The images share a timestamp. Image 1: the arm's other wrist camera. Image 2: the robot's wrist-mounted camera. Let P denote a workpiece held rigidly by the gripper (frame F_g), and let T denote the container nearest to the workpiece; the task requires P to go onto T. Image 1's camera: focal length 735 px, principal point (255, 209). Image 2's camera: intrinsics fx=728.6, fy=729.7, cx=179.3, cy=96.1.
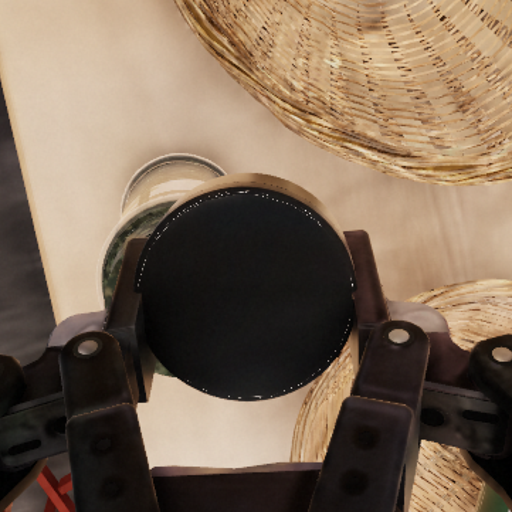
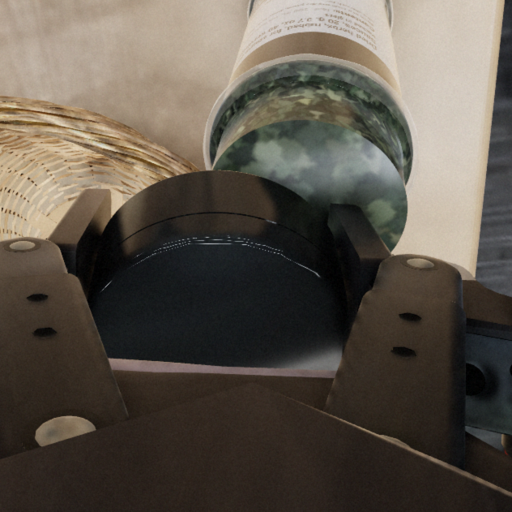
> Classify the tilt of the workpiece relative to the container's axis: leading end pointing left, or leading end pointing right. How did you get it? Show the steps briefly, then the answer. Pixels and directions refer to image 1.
Leading end at (249, 273)
10 mm back along its center line: (246, 285)
If it were straight, that would be at (253, 285)
The difference has a component of 6.5 px left
At about 4.32 px/mm, that's 6.5 / 4.32 = 1.5 mm
Its rear end leans asin(1.5 / 10) = 9° that way, so its leading end points right
=> right
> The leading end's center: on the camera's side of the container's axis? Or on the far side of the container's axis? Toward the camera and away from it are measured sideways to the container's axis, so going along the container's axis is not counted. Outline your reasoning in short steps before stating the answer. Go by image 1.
Image 1: leading end at (249, 273), container at (184, 303)
Image 2: leading end at (216, 271), container at (304, 207)
Let g be the gap along the axis, d the offset away from image 1's camera, and s the offset to the right in image 1
s ≈ 17.3 mm
In image 1 it looks -6.6 mm out along the axis: 0.32 g + 0.94 d - 0.13 s = -6.6
In image 2 it looks 14.7 mm out along the axis: 0.57 g - 0.82 d + 0.07 s = 14.7
Solving: g = 11.4 mm, d = -8.5 mm
=> camera's side
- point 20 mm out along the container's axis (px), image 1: (185, 331)
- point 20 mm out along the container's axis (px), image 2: (299, 270)
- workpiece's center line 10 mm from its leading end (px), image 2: (216, 306)
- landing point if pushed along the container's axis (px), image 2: (224, 237)
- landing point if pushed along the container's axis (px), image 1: (244, 260)
